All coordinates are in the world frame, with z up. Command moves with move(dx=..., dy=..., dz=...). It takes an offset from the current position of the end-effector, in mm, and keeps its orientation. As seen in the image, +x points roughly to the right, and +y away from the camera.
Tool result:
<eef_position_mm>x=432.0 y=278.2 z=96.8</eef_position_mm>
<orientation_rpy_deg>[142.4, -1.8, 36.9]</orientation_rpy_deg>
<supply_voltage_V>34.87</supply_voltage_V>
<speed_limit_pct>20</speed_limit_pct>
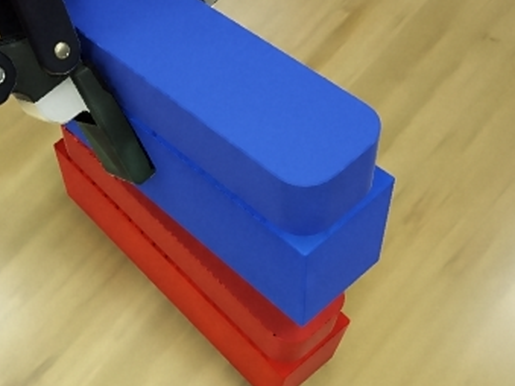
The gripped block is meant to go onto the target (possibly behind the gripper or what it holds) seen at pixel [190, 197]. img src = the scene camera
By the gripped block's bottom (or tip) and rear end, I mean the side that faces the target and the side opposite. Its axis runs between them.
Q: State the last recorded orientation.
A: [142.4, -1.8, 36.9]
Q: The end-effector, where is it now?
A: x=432.0 y=278.2 z=96.8
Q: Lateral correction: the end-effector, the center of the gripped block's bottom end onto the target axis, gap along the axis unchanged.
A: move(dx=0.2, dy=0.1, dz=0.0)
